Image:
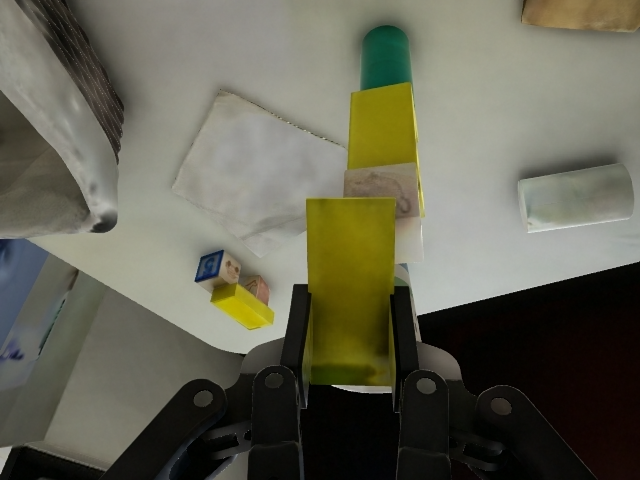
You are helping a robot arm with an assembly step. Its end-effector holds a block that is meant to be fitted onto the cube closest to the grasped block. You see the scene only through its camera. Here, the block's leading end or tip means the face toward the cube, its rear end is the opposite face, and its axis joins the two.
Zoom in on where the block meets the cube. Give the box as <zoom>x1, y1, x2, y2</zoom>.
<zoom>250, 150, 490, 390</zoom>
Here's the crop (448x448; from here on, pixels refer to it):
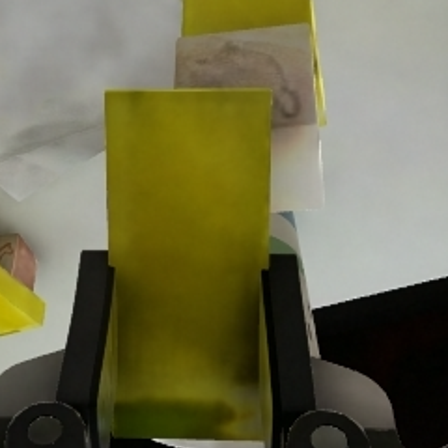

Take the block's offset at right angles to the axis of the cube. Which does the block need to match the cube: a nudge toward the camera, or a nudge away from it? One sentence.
It needs a nudge away from the camera.

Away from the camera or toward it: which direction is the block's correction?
Away from the camera.

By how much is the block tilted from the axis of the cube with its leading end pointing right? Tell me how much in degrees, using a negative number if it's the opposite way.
-1

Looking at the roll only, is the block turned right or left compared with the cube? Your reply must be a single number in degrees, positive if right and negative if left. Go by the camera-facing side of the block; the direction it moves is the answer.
+9

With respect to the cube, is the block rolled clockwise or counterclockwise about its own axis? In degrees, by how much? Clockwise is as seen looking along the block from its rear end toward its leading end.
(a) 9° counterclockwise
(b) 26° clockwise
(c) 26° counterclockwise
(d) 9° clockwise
d

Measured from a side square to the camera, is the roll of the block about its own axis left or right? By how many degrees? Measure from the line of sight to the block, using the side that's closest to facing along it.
Left, 2°

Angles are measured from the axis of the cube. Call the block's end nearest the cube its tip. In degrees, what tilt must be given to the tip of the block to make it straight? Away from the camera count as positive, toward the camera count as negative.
-14°

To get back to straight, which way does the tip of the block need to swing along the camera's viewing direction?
Toward the camera

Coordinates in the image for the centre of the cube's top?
(251, 175)

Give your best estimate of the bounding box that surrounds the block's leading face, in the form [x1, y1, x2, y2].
[104, 88, 271, 325]

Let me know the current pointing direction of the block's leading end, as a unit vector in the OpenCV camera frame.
[0.07, -0.61, 0.79]

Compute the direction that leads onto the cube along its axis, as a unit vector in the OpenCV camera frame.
[0.07, -0.79, 0.61]

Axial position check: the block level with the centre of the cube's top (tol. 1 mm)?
No

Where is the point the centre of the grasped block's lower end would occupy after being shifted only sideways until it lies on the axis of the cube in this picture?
(252, 226)

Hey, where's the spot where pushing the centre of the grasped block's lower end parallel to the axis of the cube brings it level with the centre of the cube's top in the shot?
(191, 167)
